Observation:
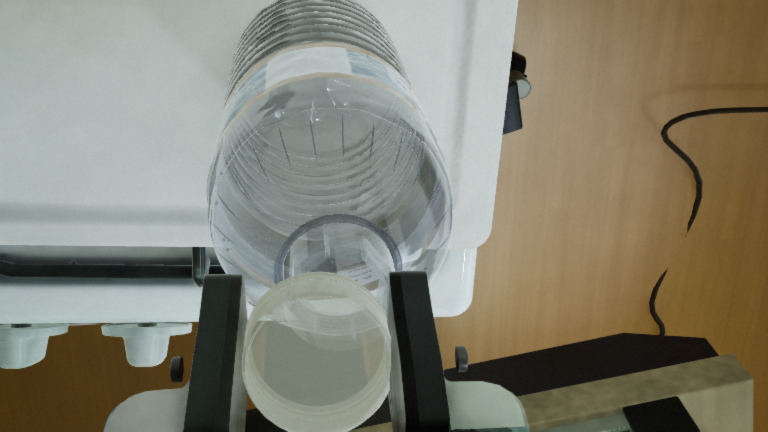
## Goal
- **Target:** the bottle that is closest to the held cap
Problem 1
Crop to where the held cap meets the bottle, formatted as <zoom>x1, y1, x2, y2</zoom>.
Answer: <zoom>90, 112, 410, 432</zoom>
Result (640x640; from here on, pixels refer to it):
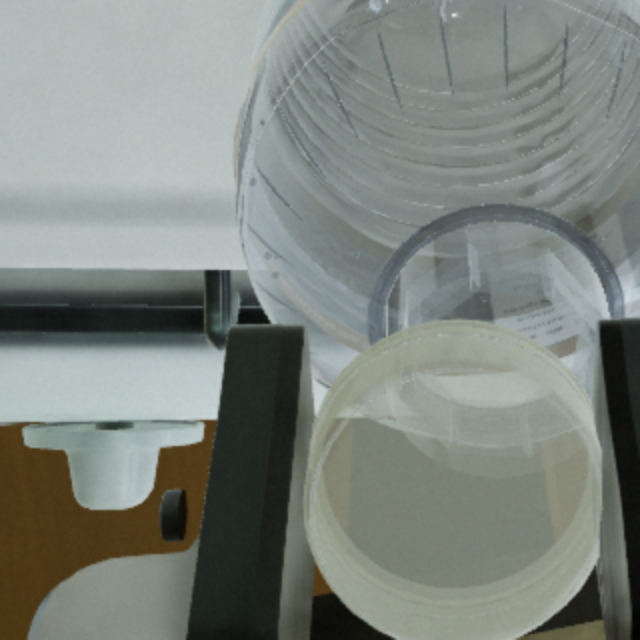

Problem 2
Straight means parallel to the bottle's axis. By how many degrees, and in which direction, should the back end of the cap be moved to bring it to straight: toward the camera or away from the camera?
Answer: 13°, away from the camera

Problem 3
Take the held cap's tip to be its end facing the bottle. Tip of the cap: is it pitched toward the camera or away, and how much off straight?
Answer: Away, 13°

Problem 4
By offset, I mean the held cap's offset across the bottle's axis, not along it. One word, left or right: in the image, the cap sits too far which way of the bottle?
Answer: left

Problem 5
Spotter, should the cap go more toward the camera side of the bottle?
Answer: No
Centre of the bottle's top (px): (502, 371)
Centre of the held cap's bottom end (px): (456, 462)
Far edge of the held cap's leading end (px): (468, 601)
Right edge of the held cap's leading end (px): (603, 448)
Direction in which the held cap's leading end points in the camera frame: [-0.08, -0.17, 0.98]
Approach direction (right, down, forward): [-0.10, -0.40, 0.91]
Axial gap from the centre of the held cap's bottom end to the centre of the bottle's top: 21.3 mm
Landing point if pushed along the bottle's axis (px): (450, 354)
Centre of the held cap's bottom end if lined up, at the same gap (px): (515, 479)
